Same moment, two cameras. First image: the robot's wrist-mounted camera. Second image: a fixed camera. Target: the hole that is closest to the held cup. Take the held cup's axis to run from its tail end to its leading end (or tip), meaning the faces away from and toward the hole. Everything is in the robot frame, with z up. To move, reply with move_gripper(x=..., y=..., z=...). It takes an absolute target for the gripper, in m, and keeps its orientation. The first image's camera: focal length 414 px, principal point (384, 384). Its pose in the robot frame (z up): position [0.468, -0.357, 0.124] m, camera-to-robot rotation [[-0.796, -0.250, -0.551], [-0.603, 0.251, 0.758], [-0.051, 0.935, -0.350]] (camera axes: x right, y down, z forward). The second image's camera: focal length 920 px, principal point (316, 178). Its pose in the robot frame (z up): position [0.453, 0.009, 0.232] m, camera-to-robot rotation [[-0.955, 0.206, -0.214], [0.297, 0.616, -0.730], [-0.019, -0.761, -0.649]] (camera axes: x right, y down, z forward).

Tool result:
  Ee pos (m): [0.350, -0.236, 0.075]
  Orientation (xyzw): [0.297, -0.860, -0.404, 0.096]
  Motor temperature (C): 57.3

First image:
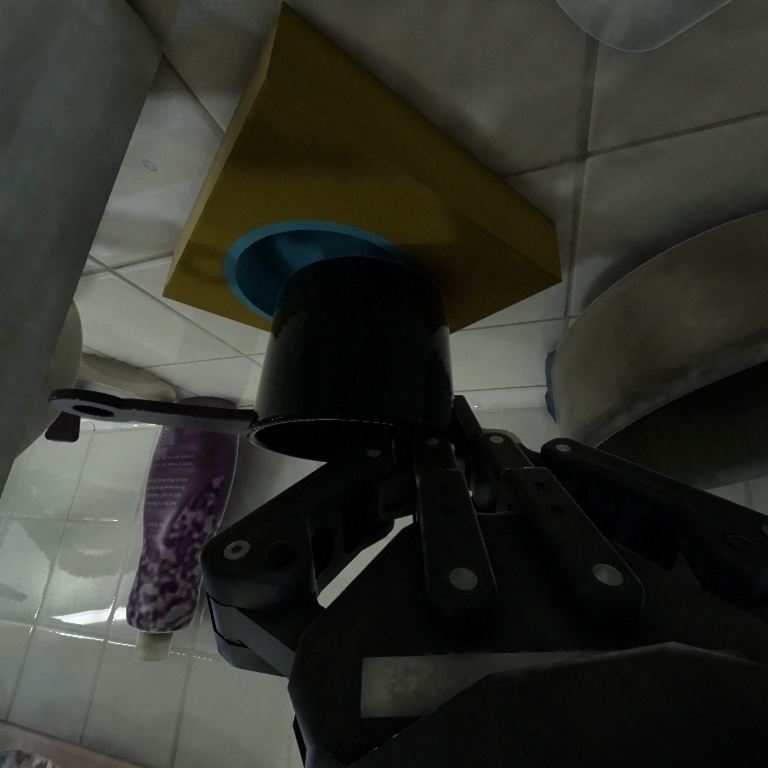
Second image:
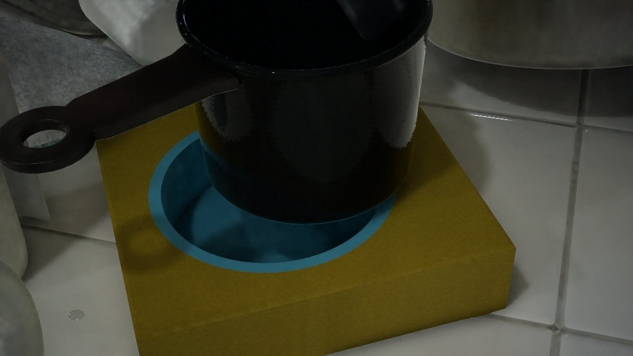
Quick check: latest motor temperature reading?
57.3 C
